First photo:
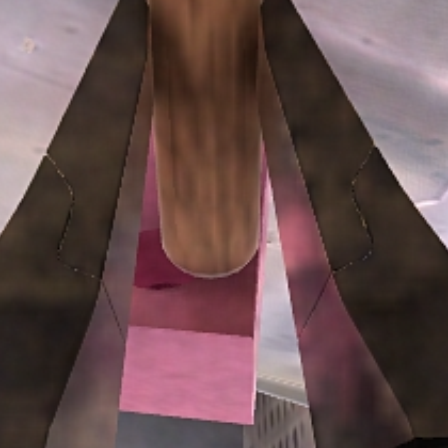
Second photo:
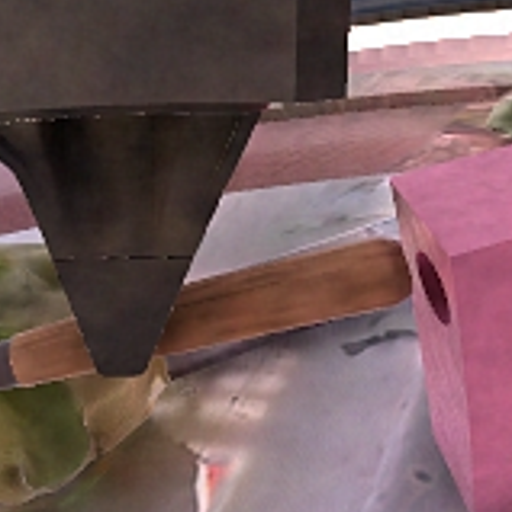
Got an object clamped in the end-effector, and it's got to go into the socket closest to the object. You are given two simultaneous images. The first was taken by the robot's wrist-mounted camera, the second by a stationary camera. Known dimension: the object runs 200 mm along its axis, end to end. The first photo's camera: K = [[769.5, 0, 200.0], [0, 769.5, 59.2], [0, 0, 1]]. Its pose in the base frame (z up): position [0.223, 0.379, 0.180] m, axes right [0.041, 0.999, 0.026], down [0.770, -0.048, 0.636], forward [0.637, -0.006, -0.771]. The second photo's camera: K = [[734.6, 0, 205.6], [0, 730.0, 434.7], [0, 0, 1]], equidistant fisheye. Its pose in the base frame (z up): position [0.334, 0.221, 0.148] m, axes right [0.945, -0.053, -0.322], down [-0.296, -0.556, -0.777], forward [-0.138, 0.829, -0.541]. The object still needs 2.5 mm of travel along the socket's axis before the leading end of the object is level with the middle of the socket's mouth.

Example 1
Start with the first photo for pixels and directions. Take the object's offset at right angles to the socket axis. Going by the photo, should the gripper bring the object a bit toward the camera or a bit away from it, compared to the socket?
A bit away from the camera, 2.1 mm.
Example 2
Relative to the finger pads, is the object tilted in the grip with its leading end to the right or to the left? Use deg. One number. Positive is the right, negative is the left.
1
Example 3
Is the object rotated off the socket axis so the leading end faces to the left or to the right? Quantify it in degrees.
1° left
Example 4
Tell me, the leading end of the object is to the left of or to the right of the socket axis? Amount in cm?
1.17 cm right
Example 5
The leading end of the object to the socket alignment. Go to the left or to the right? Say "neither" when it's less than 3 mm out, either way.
Left
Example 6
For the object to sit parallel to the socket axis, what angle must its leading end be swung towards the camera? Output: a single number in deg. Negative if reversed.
5
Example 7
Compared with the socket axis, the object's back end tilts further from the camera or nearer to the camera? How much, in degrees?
5° nearer
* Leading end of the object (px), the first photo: [210, 253]
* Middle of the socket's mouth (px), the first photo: [159, 258]
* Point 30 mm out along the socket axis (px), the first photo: [148, 169]
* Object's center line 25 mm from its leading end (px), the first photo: [208, 186]
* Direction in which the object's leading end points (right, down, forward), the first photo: [0.02, 0.72, 0.70]
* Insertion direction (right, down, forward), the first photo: [0.04, 0.77, 0.64]
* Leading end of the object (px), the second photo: [406, 266]
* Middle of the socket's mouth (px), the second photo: [432, 287]
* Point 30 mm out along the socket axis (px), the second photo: [306, 326]
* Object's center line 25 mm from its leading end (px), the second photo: [304, 289]
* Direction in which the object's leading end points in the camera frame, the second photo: [0.97, -0.23, -0.11]
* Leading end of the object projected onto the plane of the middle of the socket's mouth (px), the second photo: [415, 263]
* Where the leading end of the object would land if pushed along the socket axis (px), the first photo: [211, 260]
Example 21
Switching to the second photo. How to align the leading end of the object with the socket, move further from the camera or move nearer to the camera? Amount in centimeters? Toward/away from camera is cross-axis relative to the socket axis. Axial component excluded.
1.00 cm nearer
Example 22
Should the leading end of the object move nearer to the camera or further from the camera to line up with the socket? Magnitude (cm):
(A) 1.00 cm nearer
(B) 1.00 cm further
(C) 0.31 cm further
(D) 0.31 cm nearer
A
